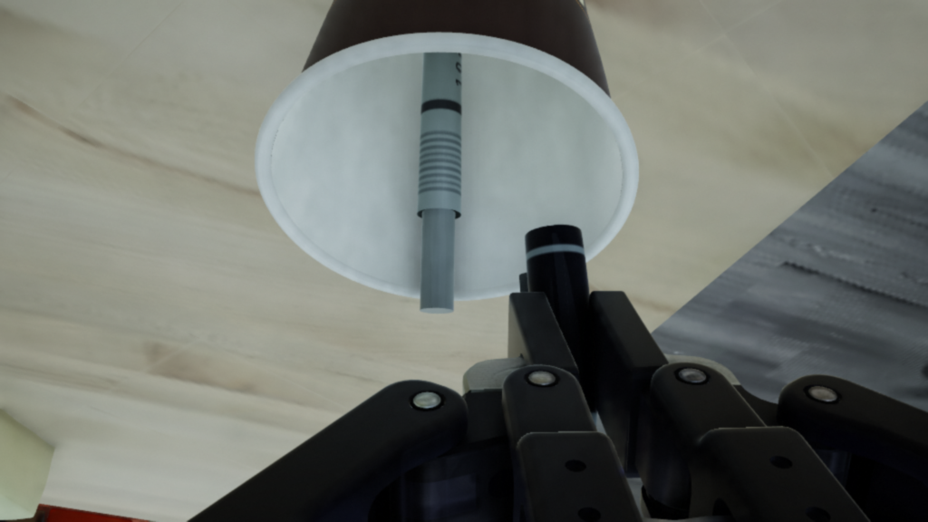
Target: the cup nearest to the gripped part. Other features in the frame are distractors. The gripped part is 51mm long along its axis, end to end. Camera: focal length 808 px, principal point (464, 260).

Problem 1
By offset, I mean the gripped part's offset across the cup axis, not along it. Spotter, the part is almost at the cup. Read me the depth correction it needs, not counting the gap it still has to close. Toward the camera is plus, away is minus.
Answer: -0.9 mm

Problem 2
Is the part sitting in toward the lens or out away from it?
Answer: in

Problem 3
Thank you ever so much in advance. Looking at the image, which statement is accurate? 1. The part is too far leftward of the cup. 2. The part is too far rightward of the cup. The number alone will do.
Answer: 2

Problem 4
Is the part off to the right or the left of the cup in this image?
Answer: The right

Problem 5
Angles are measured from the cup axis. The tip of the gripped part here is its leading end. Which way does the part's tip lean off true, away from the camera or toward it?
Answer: Toward

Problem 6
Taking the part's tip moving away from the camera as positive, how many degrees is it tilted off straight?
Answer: -20°

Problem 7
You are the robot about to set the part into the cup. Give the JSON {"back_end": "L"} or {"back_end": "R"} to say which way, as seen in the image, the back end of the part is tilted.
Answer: {"back_end": "R"}

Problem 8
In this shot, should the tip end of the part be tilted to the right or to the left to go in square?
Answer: It should be tilted to the right.
